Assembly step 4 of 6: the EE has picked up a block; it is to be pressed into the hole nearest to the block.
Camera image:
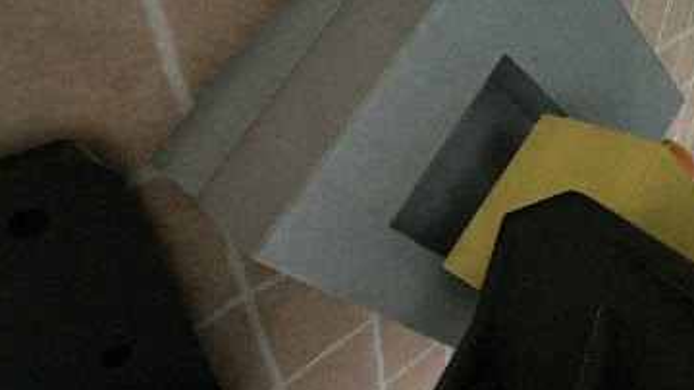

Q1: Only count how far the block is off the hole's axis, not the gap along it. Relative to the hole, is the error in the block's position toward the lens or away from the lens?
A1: Away from the lens
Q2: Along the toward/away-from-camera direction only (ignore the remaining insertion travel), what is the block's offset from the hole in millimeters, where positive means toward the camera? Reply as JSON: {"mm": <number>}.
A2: {"mm": -7.4}
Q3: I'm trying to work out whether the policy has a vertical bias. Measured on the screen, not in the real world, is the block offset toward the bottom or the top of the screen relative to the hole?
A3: Bottom
